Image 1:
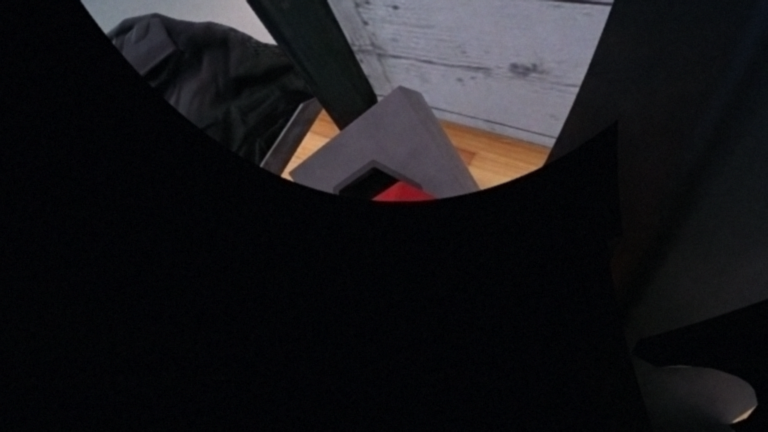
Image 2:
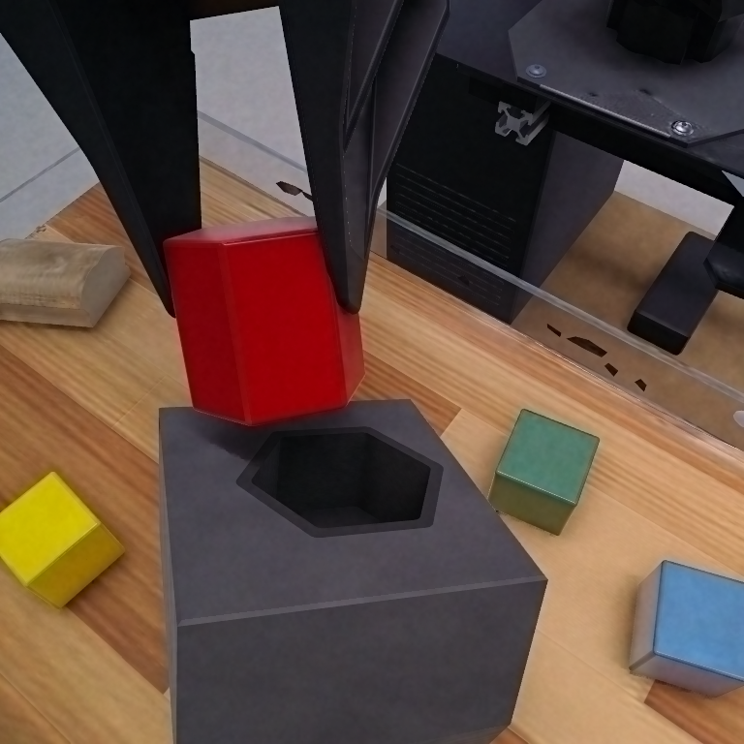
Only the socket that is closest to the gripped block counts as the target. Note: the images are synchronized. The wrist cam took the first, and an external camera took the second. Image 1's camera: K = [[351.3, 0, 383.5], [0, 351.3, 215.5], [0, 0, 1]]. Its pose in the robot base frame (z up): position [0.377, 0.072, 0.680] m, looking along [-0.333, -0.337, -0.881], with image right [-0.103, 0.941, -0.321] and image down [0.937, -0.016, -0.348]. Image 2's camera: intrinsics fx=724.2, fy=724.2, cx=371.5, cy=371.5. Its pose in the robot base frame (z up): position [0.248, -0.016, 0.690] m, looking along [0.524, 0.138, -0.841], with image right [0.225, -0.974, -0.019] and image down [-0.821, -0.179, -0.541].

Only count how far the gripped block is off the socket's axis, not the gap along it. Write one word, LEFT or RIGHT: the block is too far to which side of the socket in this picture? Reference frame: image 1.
RIGHT
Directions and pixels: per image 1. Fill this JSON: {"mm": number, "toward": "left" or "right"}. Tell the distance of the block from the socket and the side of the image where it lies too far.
{"mm": 18.2, "toward": "right"}
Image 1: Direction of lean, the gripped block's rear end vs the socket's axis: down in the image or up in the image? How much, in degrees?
2° down
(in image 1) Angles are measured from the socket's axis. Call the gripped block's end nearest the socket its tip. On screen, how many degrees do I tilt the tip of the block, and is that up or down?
2°, down
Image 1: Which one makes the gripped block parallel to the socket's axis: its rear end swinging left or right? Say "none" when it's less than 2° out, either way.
Left
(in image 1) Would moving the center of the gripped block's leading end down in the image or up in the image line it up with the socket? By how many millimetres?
1.4 mm up
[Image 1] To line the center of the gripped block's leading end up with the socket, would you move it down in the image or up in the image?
Up
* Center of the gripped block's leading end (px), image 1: [404, 228]
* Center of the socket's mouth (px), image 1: [377, 213]
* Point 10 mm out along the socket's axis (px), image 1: [370, 218]
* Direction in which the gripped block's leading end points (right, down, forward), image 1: [0.09, -0.29, 0.95]
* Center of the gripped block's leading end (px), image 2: [283, 394]
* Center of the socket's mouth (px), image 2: [345, 475]
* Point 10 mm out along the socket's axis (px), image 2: [349, 439]
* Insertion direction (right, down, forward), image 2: [-0.11, 0.91, 0.40]
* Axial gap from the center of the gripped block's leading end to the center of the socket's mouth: 16.6 mm
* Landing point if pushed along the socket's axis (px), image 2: [278, 454]
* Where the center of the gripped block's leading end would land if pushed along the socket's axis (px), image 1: [413, 218]
